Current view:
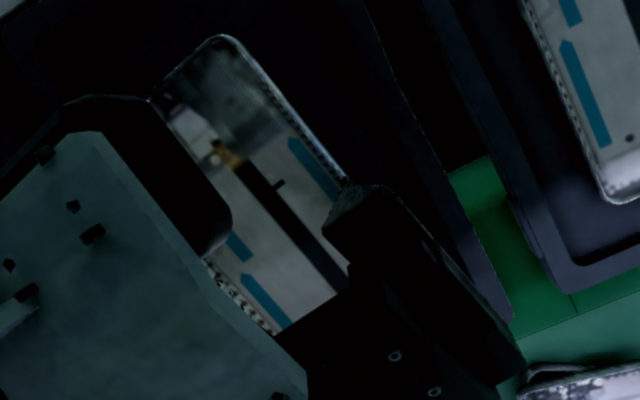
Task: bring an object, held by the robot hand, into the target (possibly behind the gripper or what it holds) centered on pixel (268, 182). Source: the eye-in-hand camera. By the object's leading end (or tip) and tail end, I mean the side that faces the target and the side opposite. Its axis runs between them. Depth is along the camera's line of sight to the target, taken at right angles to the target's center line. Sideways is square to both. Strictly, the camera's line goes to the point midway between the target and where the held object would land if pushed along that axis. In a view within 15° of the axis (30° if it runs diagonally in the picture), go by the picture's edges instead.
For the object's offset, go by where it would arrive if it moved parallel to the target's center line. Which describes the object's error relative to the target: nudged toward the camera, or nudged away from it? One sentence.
It's nudged away from the camera.

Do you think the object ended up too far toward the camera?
No

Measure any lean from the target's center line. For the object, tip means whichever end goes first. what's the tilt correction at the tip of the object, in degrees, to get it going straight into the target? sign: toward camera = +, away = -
-4°

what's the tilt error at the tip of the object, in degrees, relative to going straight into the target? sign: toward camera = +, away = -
+4°

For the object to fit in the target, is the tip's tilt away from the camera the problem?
No

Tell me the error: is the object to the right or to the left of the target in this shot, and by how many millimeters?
To the right, 21.4 millimeters

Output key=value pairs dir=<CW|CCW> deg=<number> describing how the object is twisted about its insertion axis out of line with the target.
dir=CCW deg=10

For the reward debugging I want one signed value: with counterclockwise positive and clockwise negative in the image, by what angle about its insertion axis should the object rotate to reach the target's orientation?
-10°
